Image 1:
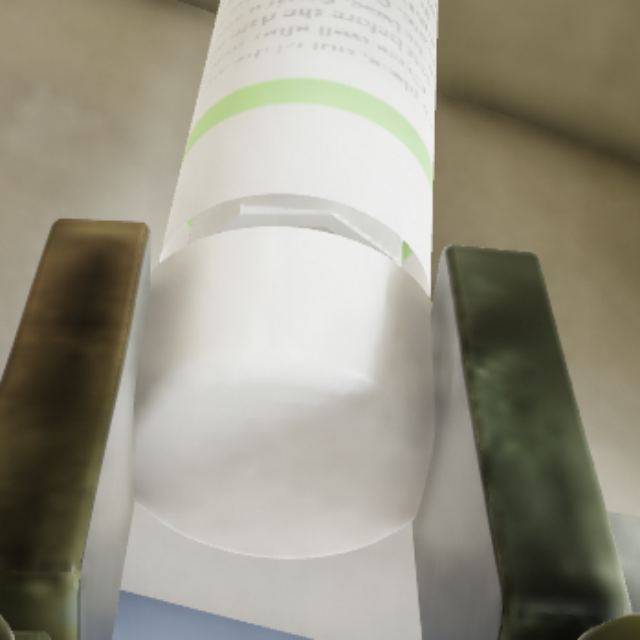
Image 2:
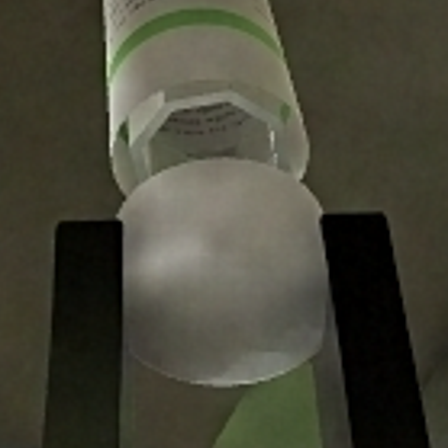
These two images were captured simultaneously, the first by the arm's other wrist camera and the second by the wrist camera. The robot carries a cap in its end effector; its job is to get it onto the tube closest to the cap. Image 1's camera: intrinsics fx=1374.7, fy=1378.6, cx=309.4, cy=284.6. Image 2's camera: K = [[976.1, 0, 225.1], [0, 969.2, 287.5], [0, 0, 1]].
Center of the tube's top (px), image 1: [293, 293]

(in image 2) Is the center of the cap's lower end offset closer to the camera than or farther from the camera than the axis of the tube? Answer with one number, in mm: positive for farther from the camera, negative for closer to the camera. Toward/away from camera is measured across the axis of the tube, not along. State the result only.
4.4

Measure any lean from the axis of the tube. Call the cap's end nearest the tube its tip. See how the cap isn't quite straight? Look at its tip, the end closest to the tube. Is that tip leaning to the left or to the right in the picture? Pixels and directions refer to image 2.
Right

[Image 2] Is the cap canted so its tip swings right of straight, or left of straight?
Right
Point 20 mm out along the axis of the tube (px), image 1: [273, 477]
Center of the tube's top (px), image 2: [210, 158]
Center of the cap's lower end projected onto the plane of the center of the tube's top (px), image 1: [294, 256]

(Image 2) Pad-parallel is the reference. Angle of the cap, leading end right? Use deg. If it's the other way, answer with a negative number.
-1
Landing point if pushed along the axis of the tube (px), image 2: [212, 187]
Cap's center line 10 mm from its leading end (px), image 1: [279, 432]
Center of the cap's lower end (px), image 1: [286, 335]
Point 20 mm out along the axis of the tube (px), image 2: [227, 274]
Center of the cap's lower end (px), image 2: [219, 236]

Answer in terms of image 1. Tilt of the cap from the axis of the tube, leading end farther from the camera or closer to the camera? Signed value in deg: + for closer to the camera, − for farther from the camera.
0
